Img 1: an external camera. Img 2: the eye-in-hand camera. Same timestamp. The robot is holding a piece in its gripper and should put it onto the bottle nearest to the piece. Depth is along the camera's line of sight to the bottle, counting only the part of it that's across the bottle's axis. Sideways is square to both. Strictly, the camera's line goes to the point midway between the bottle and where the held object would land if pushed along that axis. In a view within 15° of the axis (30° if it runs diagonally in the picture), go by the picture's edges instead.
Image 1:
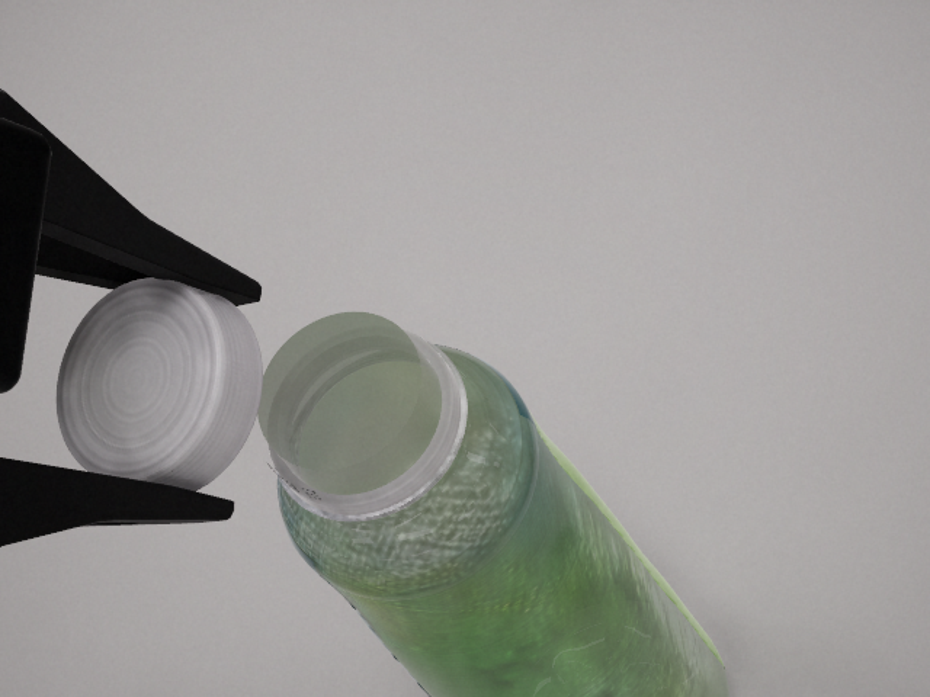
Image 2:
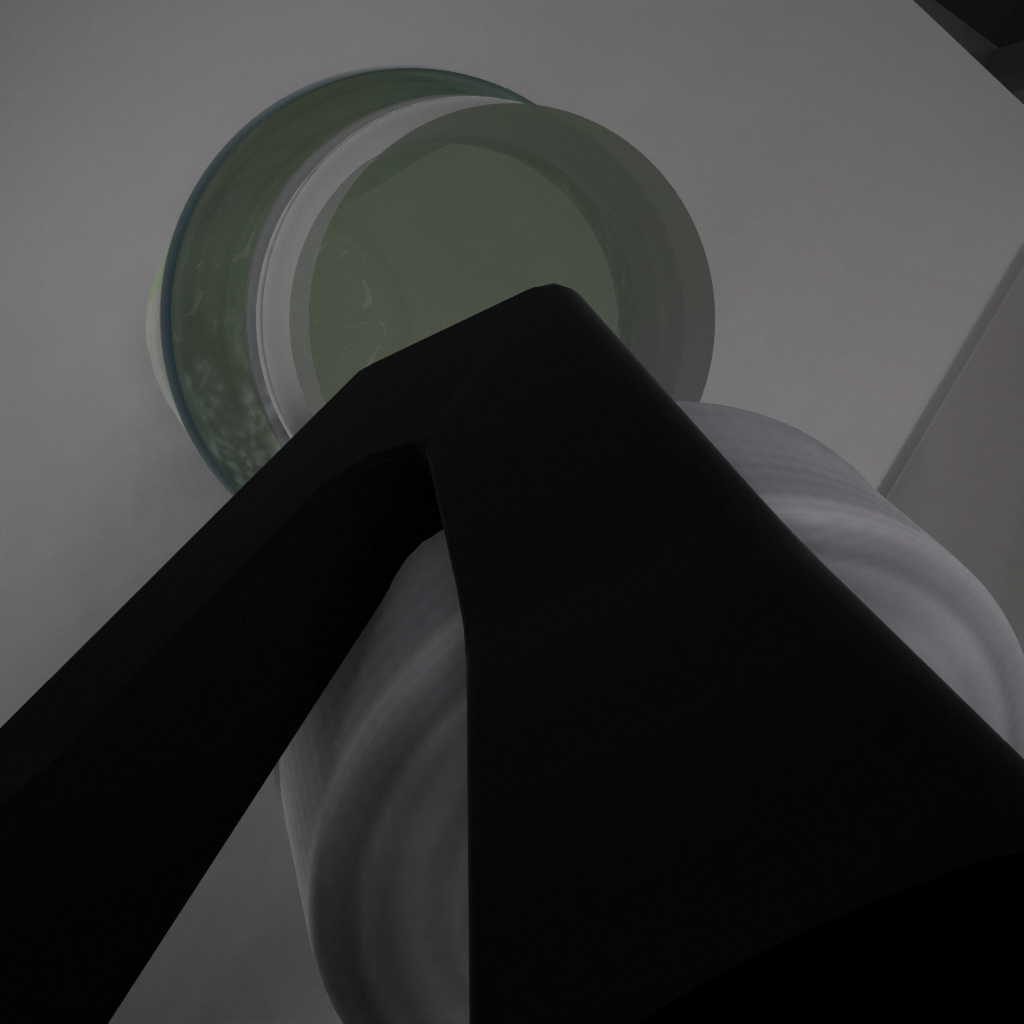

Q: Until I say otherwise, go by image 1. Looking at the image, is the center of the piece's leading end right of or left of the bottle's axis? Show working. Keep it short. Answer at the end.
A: Leading end at (178, 394), bottle at (338, 390)
Gap along the axis ≈ 28.7 mm
Pushed straight on, it lands at (238, 458)
Its miss has a component of 120.3 px left
Scale that way ≈ 5.14 px/mm
Offset = 120.3 / 5.14 = 23.4 mm
So: left
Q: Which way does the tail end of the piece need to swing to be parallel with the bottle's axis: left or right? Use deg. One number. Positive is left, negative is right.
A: -18
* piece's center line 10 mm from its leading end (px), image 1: (144, 382)
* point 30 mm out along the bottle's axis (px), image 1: (279, 320)
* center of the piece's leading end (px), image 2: (614, 715)
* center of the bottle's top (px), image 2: (522, 324)
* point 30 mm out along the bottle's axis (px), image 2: (683, 318)
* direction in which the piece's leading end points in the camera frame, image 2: [-0.27, -0.44, 0.86]
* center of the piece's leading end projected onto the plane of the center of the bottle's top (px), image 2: (483, 610)
